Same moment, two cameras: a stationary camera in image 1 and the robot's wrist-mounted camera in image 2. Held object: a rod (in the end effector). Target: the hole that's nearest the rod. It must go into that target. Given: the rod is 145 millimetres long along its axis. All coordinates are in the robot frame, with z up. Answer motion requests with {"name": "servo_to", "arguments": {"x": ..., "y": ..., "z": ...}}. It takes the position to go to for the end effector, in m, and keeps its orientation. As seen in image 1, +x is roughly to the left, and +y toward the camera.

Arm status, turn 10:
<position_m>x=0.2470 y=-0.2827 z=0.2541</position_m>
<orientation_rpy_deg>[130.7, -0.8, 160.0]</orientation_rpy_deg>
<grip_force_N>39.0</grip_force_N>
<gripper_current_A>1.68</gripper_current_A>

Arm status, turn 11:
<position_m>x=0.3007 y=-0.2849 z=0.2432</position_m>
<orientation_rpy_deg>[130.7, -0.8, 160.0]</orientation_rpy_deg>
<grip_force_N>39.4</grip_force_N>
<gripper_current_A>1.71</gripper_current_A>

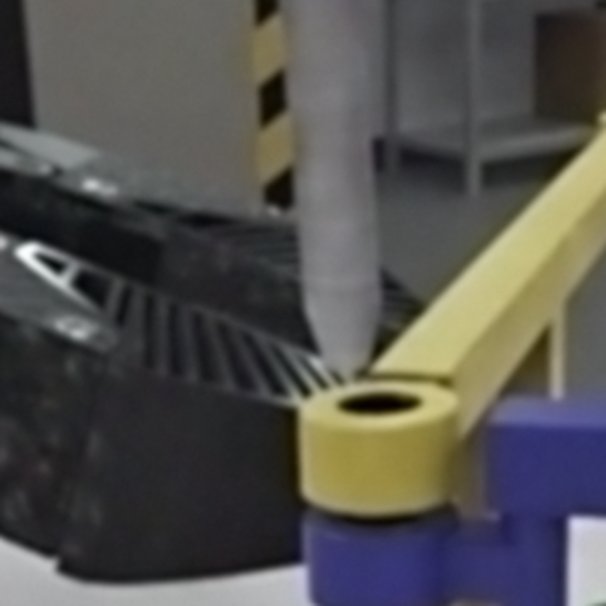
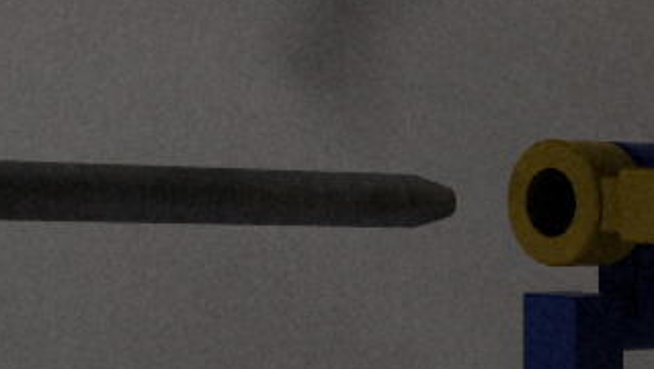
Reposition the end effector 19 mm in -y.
{"name": "servo_to", "arguments": {"x": 0.3007, "y": -0.3039, "z": 0.2432}}
